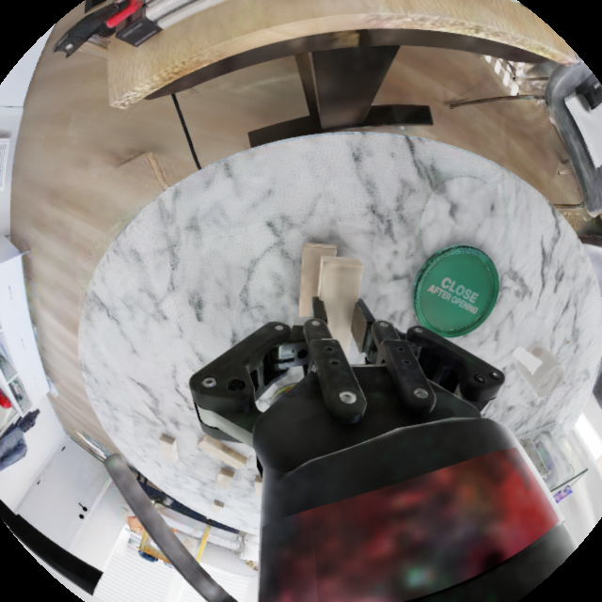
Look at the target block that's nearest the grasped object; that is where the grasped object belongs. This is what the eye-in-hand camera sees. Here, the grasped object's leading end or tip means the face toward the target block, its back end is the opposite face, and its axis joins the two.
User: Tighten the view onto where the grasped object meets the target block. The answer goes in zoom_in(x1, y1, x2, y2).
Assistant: zoom_in(220, 220, 420, 420)
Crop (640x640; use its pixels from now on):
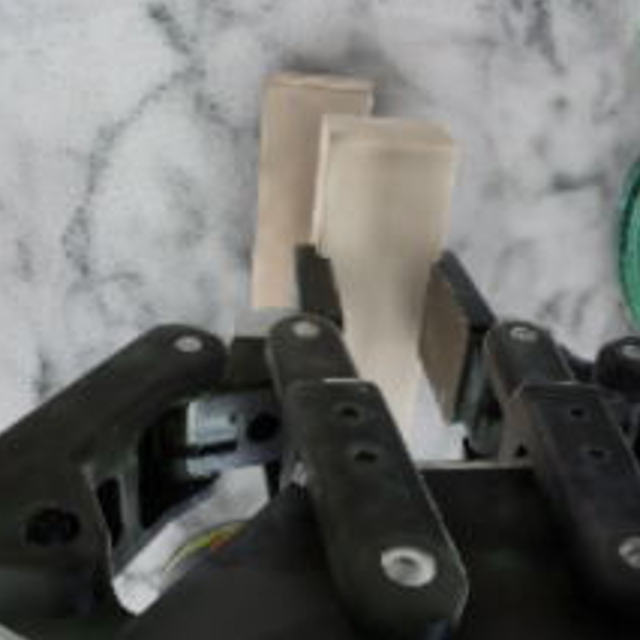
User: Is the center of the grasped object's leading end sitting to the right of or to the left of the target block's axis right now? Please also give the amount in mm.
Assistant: right, 13.9 mm
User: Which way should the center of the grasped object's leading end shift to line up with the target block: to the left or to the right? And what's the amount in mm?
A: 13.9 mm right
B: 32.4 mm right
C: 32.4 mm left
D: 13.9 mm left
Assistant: D
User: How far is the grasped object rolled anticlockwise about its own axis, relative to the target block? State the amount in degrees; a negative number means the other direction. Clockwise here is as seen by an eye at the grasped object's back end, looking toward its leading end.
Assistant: 0
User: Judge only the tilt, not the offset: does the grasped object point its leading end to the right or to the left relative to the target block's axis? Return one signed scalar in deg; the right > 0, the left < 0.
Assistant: -7
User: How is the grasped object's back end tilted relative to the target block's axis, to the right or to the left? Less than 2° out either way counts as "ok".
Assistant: right
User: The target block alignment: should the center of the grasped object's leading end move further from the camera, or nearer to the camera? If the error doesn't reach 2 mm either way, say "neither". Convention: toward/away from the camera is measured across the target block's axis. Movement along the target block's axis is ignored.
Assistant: neither
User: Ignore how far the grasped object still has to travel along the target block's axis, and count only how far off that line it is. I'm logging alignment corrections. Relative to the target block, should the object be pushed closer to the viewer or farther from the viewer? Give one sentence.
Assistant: It should be pushed closer to the viewer.
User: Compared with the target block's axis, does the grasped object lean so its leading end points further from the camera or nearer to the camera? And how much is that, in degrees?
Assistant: nearer, 2°
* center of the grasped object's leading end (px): (363, 281)
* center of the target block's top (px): (305, 239)
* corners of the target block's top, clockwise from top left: (261, 80), (374, 90), (342, 377), (245, 367)
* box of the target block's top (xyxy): [245, 80, 374, 377]
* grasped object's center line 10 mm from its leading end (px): (369, 303)
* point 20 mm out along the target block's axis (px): (300, 274)
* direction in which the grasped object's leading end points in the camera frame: [-0.02, -0.44, 0.90]
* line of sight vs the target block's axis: 23°
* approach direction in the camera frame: [0.11, -0.41, 0.91]
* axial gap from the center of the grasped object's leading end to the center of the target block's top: 18.6 mm
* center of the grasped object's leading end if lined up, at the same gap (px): (300, 272)
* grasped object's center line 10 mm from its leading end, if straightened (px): (363, 301)
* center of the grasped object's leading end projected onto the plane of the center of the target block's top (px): (362, 248)
